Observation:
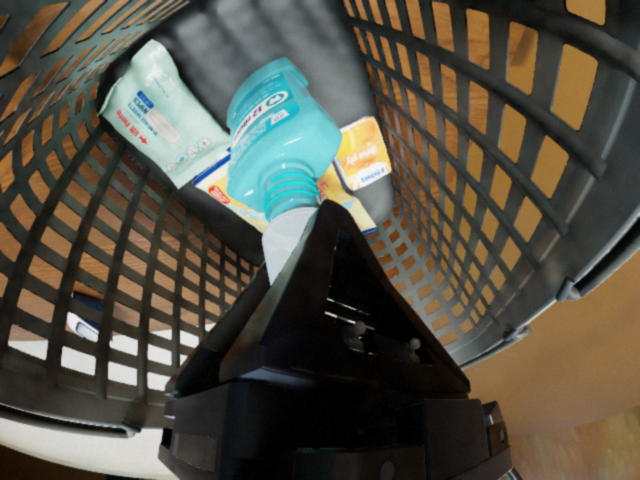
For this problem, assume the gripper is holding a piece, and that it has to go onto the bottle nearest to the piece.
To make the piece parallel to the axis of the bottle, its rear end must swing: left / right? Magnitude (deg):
1° right
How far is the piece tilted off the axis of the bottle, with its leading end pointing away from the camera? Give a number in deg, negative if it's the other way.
-6
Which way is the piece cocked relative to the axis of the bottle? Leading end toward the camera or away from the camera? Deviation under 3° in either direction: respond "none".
toward
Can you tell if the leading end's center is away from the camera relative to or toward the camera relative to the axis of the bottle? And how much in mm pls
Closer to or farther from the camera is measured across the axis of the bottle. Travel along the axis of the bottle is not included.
2.6 mm toward
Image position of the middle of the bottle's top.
(296, 220)
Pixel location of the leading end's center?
(299, 228)
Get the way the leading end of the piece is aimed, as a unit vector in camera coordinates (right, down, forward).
[-0.24, -0.83, 0.50]
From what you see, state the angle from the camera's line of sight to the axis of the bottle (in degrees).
49
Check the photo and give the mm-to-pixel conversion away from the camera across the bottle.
1.4
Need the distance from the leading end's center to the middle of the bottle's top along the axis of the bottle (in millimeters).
7.5
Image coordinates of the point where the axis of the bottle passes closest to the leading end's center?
(300, 232)
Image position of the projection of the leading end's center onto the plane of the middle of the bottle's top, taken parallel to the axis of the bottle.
(296, 216)
